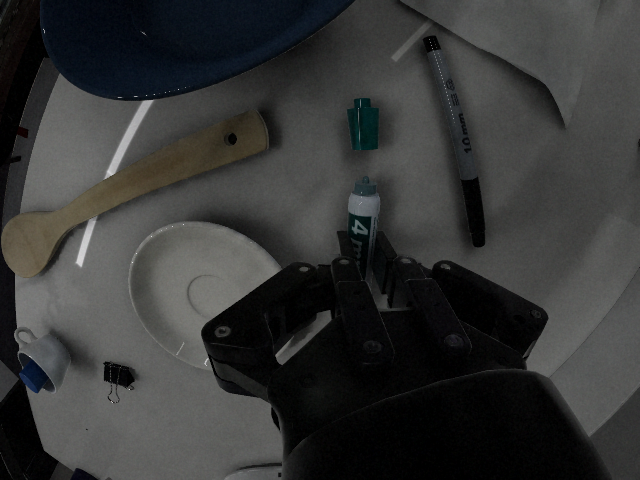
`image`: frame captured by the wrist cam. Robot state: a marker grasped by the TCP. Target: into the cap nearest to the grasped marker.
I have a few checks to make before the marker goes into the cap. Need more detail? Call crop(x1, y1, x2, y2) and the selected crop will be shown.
crop(310, 80, 460, 230)
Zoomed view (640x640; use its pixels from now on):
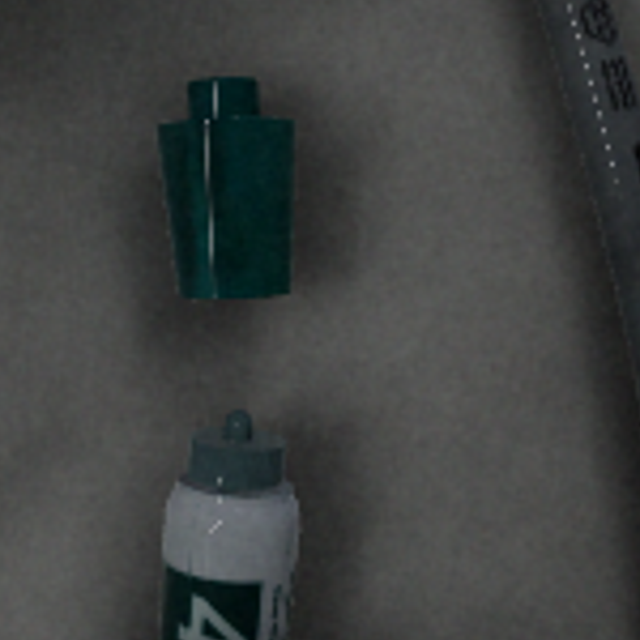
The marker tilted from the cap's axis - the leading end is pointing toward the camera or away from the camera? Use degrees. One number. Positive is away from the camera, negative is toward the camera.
-2
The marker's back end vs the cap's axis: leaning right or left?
Left
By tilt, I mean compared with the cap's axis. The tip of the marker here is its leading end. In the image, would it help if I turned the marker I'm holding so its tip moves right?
No
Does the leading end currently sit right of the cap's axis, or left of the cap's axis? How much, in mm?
0 mm
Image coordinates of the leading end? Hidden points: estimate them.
(239, 409)
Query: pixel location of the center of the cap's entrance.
(235, 294)
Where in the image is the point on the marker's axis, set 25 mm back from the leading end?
(226, 595)
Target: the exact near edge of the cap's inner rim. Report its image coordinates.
(235, 298)
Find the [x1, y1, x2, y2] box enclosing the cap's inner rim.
[184, 291, 286, 299]
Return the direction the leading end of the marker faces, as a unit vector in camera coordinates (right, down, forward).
[0.02, -0.91, -0.42]
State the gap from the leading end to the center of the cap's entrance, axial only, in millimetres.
14 mm
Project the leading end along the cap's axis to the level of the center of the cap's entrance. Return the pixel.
(234, 298)
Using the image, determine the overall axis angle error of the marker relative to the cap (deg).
6 degrees
